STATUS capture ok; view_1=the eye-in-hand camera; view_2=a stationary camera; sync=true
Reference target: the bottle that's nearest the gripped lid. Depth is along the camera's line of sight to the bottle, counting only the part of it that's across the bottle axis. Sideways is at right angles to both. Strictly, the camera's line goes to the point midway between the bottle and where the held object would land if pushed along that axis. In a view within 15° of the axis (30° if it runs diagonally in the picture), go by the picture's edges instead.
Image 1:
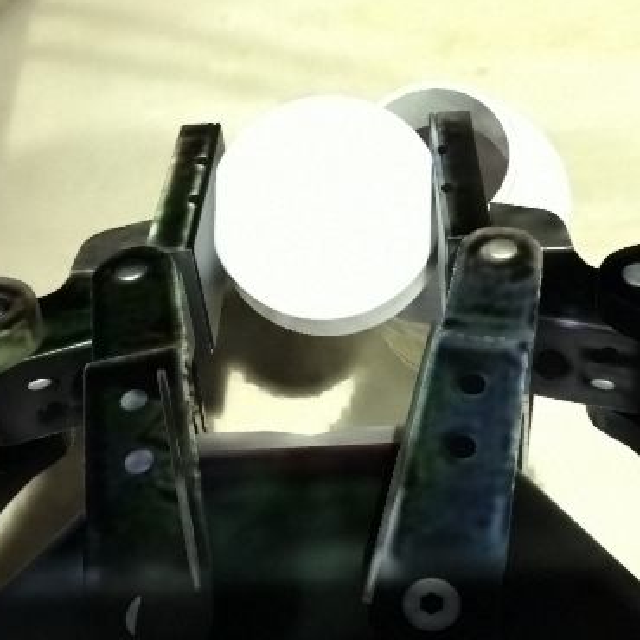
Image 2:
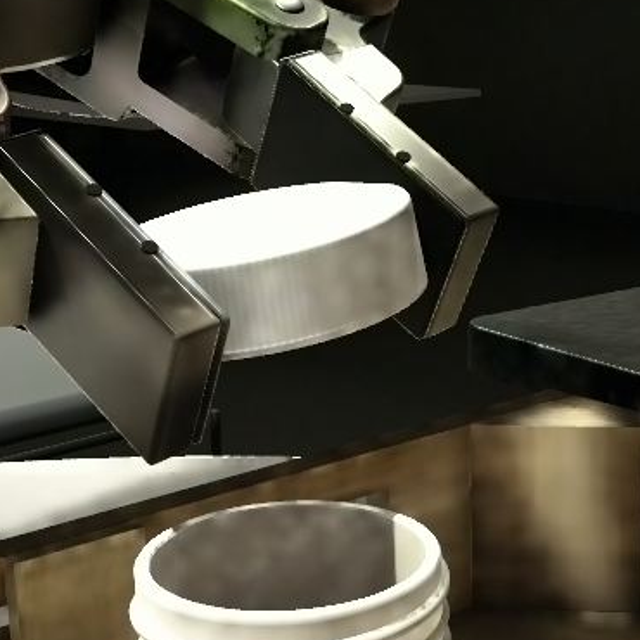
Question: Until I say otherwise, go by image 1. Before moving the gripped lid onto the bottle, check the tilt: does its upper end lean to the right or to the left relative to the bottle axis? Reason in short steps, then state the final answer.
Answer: Lower end at (330, 222)
10 mm back along its center line: (325, 204)
If it were straight, that would be at (317, 201)
The difference has a component of 6.7 px to the right
At about 5.98 px/mm, that's 6.7 / 5.98 = 1.1 mm
Its upper end leans asin(1.1 / 10) = 6° that way, so its lower end points to the left
So: right

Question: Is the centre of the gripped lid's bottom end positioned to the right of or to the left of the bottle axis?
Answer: left

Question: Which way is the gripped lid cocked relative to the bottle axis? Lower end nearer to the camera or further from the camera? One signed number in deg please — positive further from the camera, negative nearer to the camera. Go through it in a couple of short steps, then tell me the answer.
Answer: If it were straight, the gripped lid would be seen about 25° from end-on
It's seen about 18° from end-on
Its upper end leans 25 - 18 = 7° nearer to the camera, so its lower end points further from the camera
So: 7

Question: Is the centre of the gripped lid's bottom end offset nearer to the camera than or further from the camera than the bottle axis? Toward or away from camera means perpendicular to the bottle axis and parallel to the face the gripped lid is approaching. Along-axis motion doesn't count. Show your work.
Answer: Image 1: lower end at (330, 222), bottle at (431, 155)
Image 2: lower end at (271, 308), bottle at (287, 551)
Let g be the gap along the axis, d the offset away from image 1's camera, and s the offset to the right in image 1
s ≈ -22.5 mm
In image 1 it looks -6.0 mm out along the axis: 0.43 g + 0.89 d + 0.11 s = -6.0
In image 2 it looks 30.6 mm out along the axis: 0.93 g - 0.19 d - 0.31 s = 30.6
Solving: g = 22.4 mm, d = -14.8 mm
So: nearer
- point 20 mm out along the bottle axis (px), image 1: (416, 110)
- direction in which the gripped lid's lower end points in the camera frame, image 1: [0.05, 0.37, 0.93]
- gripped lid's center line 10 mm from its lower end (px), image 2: (255, 232)
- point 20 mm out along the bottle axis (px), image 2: (279, 381)
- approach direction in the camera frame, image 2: [0.03, 0.96, 0.27]
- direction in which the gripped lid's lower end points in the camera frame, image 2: [0.18, 0.93, 0.31]
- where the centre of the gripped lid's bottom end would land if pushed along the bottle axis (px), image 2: (279, 475)
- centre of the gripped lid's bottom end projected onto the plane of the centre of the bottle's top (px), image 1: (355, 263)
